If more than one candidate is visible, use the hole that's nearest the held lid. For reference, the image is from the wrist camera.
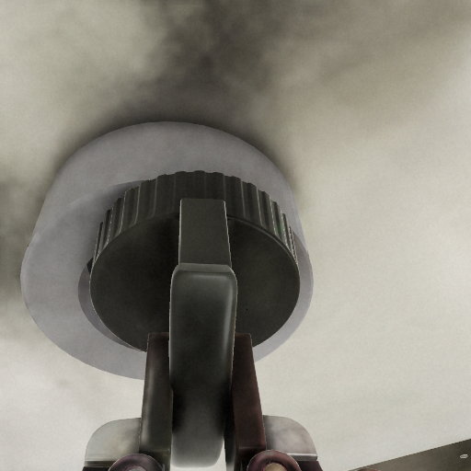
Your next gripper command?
Move the held lid 8.9 mm to the left and 26.7 mm further from the camera. Then push it straight in.
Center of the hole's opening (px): [170, 299]
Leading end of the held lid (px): [196, 252]
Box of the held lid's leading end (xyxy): [96, 169, 292, 318]
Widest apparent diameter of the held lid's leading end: 196 px
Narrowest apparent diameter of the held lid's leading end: 148 px
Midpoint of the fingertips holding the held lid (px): [198, 356]
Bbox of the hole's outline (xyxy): [78, 230, 260, 354]
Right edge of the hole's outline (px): [260, 300]
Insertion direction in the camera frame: [-0.06, -0.65, 0.76]
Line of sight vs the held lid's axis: 41°
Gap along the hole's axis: 1.9 mm
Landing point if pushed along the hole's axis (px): [196, 248]
